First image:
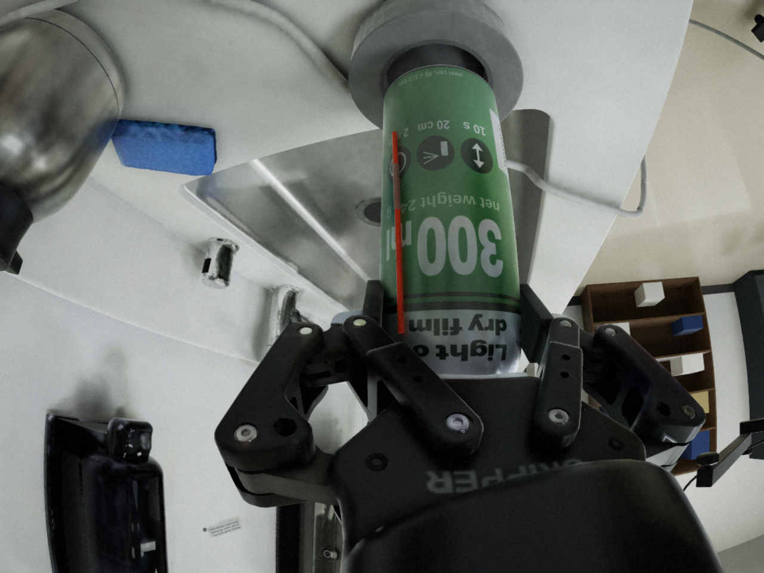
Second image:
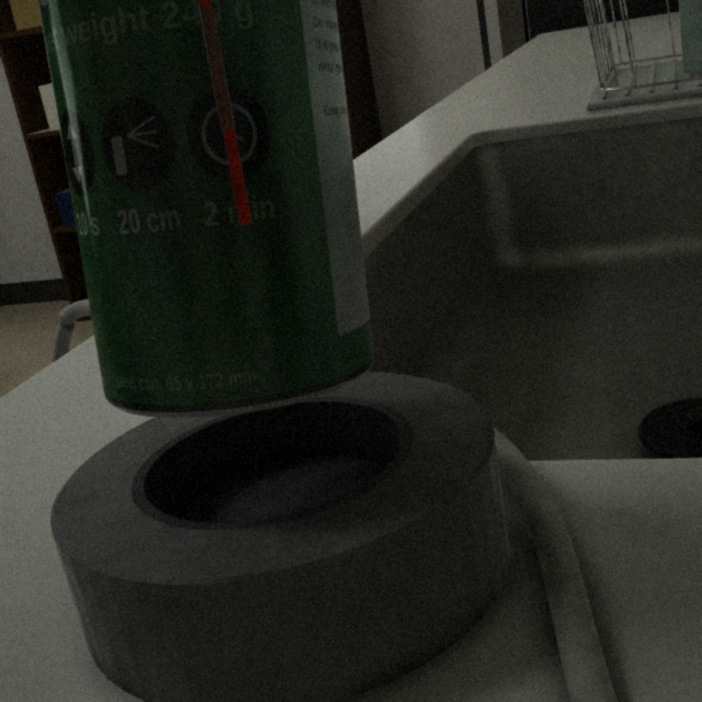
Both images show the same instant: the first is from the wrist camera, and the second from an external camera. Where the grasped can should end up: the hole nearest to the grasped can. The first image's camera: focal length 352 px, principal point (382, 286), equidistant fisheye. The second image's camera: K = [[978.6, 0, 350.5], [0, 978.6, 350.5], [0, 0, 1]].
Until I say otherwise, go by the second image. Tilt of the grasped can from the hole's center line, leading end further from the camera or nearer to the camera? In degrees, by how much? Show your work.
If it were straight, the grasped can would be seen about 70° from end-on
It's seen about 77° from end-on
Its tail end leans 77 - 70 = 7° further from the camera, so its leading end points nearer to the camera
=> nearer, 7°
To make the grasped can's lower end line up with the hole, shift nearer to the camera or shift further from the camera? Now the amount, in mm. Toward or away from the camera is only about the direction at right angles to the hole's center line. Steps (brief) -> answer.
The second image: leading end at (242, 383), hole at (272, 455)
The first image: leading end at (439, 101), hole at (436, 86)
Let g be the gap along the axis, d the offset away from the second image's camera, and s the offset to the right in the second image
s ≈ -3.4 mm
In the second image it looks 18.8 mm out along the axis: 0.91 g + 0.41 d = 18.8
In the first image it looks 0.8 mm across the axis (right is positive): 0.57 d - 0.82 s = 0.8
Solving: g = 22.2 mm, d = -3.5 mm
=> further, 3.5 mm
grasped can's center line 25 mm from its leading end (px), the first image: (442, 134)
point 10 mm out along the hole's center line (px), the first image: (437, 95)
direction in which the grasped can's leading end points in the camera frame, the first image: [0.02, -0.98, 0.21]
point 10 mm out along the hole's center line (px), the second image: (265, 420)
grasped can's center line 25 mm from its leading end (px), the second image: (228, 283)
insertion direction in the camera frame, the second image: [0.17, 0.93, 0.33]
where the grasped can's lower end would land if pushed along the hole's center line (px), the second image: (260, 464)
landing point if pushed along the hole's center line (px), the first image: (437, 80)
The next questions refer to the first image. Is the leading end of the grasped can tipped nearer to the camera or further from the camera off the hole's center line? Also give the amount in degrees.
nearer, 8°
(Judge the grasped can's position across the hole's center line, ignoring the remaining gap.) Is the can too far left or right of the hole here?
right
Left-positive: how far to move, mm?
0.8 mm
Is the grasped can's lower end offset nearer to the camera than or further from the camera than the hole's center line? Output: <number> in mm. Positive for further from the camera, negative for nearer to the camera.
-4.9
